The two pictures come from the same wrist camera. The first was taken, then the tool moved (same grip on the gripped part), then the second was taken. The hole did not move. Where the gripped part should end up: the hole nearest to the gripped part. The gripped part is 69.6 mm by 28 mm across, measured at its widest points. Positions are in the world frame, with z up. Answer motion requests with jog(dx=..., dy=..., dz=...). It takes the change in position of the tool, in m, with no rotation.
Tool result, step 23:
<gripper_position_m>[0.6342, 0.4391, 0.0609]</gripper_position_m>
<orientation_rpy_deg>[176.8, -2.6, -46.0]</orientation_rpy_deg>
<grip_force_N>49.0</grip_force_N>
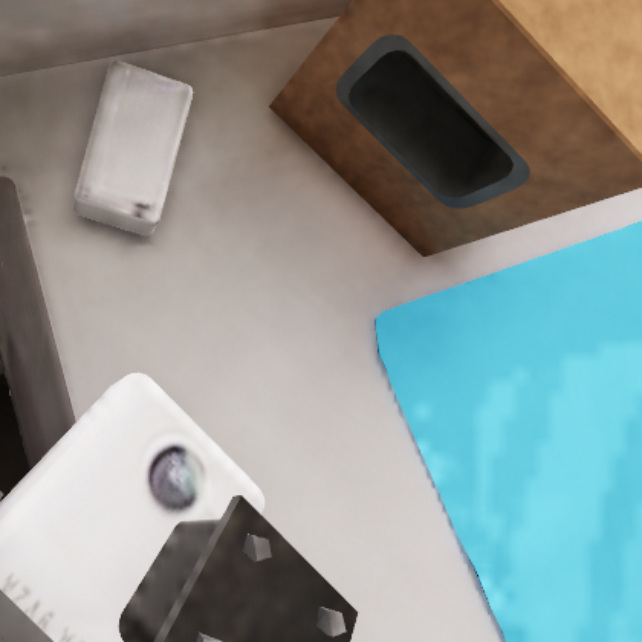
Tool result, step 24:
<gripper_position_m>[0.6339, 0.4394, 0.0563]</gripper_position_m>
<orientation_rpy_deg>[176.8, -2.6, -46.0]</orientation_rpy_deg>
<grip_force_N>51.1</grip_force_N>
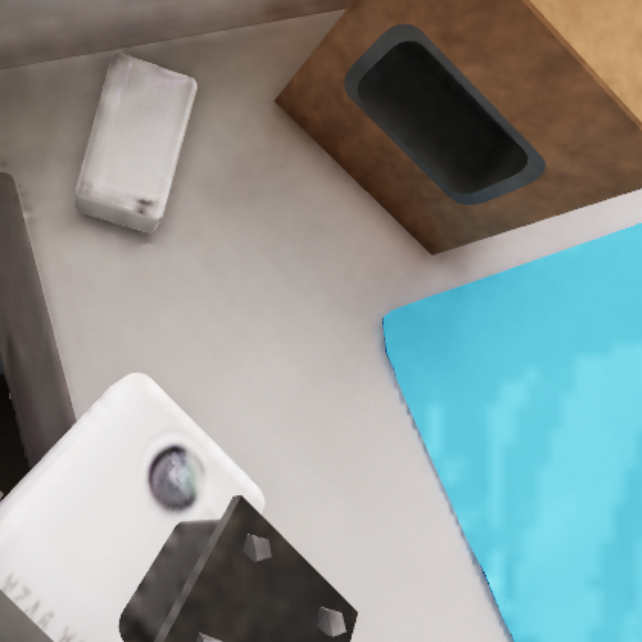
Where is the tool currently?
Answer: [0.6339, 0.4394, 0.0563]
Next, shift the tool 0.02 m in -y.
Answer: jog(dx=0.0000, dy=-0.0200, dz=0.0000)
